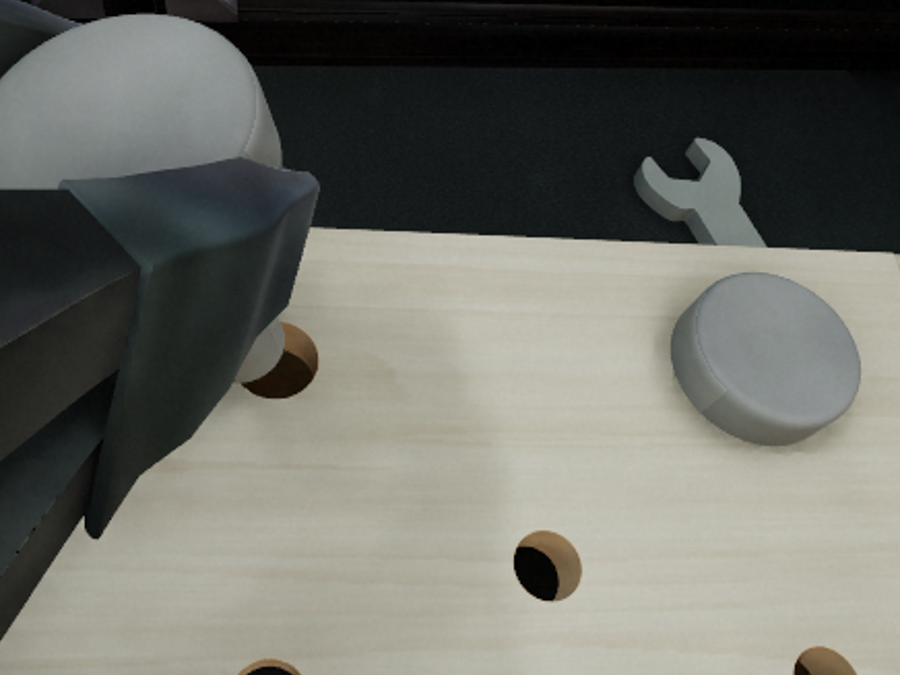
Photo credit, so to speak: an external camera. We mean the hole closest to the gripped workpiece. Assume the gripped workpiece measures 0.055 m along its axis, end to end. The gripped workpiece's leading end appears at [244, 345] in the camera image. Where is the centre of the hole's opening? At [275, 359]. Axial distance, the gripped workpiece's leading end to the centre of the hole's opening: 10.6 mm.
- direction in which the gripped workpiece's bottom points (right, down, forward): [0.11, 0.42, 0.90]
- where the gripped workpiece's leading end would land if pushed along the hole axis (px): [245, 371]
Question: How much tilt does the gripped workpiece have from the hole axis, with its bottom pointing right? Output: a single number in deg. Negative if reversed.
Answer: 14
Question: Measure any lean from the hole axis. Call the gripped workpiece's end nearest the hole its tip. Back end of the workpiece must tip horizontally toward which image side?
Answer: Right
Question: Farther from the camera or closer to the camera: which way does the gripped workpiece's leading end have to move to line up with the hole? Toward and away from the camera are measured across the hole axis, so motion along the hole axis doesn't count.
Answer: farther
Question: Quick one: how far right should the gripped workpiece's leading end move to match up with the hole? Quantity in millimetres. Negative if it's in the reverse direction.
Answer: 5
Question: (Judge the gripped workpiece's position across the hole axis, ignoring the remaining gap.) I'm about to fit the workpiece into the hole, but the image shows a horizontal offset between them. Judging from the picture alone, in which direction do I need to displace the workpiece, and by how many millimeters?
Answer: Right, 5 mm.
